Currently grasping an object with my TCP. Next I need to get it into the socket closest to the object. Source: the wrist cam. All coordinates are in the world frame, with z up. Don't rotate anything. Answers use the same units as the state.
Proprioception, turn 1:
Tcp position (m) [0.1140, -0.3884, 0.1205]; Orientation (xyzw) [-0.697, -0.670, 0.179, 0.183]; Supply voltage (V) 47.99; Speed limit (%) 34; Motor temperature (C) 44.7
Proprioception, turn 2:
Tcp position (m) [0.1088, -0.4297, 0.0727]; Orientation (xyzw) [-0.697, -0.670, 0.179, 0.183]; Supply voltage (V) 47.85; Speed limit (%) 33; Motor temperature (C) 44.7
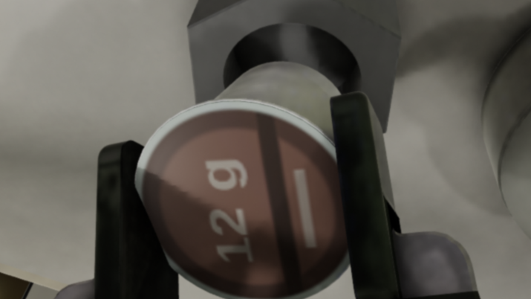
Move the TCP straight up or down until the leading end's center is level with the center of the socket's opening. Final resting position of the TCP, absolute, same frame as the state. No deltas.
[0.1088, -0.4297, 0.0624]
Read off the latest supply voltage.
47.85 V
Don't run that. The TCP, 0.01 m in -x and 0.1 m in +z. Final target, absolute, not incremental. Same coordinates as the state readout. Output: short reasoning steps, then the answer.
Now at [0.1088, -0.4297, 0.0727]
Move by [-0.0100, 0.0000, 0.1000]
x: 0.1088 - 0.0100 = 0.0988
y: -0.4297 + 0.0000 = -0.4297
z: 0.0727 + 0.1000 = 0.1727
So: [0.0988, -0.4297, 0.1727]
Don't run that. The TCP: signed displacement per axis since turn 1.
[-0.0052, -0.0413, -0.0478]
